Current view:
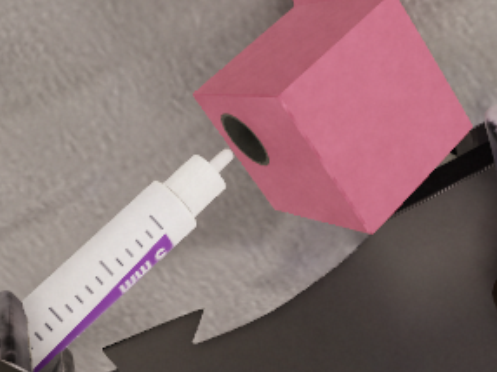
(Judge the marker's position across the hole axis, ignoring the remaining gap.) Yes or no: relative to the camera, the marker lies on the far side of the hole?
No
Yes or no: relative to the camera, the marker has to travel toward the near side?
No
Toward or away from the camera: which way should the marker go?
Away from the camera
